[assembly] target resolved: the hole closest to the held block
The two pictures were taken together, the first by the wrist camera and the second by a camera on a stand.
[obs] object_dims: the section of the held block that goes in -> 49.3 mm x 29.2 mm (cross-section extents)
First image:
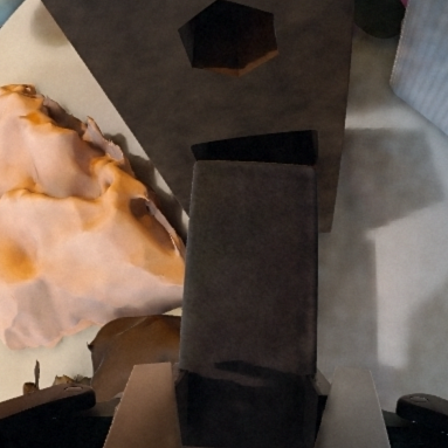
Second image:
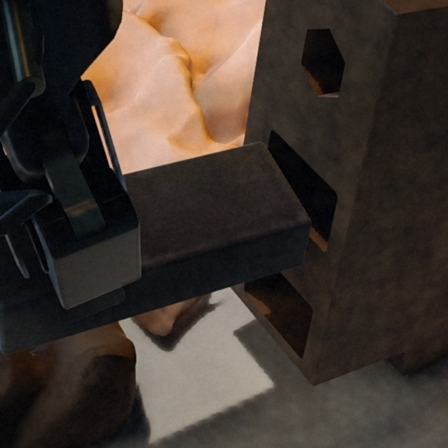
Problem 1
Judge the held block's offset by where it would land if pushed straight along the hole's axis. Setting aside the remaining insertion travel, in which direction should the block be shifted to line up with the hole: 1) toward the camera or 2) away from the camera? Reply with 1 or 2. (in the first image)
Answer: 1
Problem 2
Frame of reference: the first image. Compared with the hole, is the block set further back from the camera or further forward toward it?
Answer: Further back
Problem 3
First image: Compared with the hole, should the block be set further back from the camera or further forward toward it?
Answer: Further forward
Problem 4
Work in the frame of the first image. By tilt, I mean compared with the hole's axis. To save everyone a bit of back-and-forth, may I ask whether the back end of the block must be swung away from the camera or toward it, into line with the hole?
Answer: Toward
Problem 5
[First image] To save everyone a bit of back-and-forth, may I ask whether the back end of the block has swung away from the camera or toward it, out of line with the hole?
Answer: Away
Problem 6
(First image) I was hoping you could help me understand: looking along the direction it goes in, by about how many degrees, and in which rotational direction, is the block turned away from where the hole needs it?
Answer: 9° clockwise
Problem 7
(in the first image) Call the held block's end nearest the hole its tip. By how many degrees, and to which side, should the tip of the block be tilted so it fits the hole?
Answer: 5° to the left
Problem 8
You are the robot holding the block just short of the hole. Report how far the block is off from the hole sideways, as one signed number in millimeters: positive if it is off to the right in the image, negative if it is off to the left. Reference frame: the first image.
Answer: -2 mm
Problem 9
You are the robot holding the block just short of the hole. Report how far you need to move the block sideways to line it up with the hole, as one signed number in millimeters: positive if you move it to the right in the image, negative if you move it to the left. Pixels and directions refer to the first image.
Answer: +2 mm
